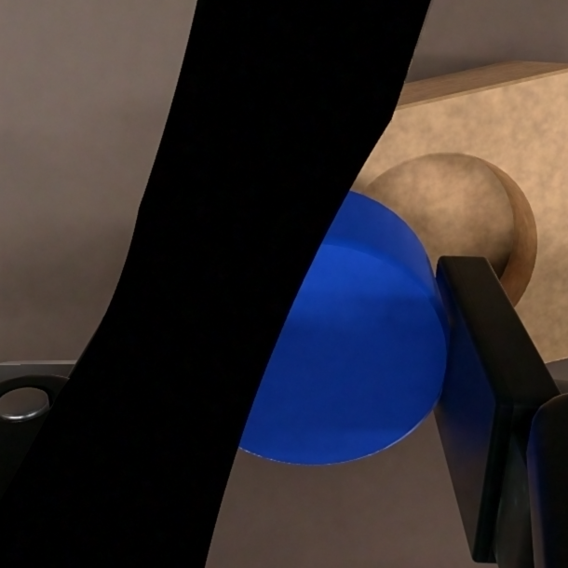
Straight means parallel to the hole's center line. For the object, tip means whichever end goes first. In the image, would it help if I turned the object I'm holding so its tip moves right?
No
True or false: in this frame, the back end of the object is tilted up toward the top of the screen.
False
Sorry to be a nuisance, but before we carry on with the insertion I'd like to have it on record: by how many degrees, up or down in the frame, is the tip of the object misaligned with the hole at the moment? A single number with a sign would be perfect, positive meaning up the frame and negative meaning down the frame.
+10°
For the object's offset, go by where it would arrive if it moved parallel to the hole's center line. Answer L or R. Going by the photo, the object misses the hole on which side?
L
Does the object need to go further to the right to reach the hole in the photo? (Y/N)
Y
